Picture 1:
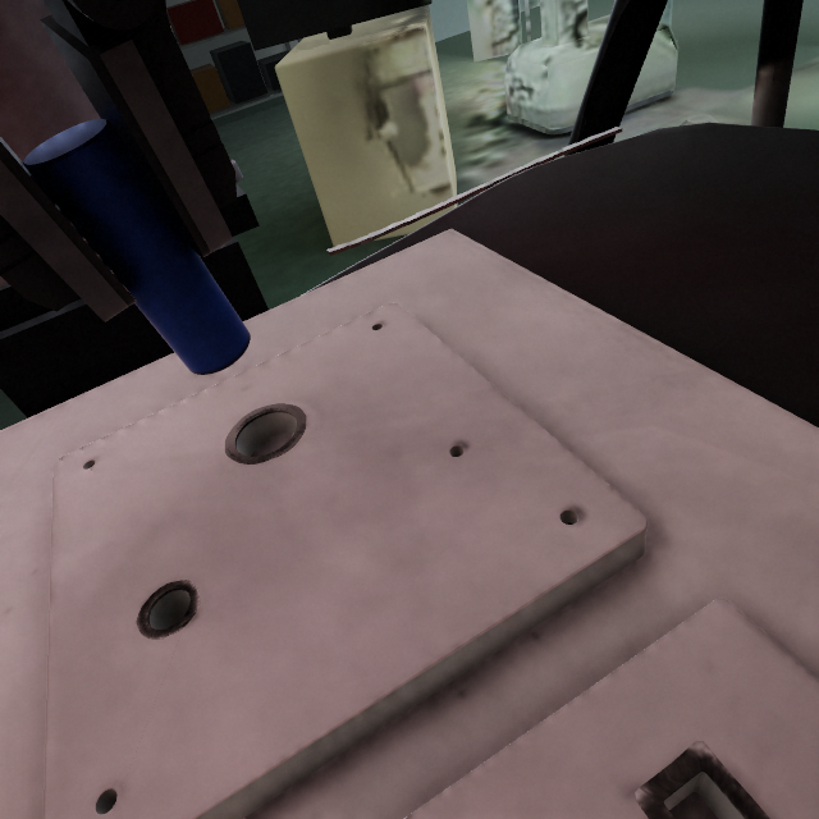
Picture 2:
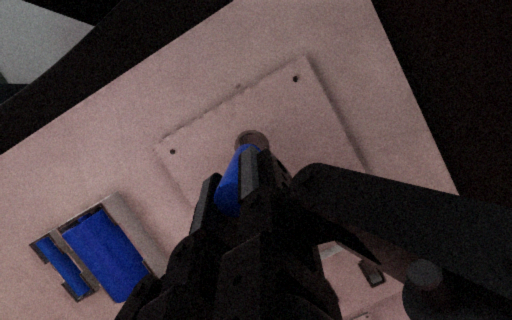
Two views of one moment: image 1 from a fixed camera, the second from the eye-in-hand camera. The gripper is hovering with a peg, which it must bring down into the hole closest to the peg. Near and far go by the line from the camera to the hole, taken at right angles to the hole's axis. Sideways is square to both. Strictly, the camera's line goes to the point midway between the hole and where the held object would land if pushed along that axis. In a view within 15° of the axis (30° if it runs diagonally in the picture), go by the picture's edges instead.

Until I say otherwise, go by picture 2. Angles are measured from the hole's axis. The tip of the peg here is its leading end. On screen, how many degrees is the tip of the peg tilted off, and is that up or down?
7°, up
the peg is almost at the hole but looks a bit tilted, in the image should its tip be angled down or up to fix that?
its tip should be angled down.
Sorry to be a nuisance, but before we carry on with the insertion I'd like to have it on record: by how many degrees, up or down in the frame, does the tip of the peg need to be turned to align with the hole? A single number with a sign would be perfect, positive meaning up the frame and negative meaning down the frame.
-7°
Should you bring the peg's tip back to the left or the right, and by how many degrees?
The left, 3°
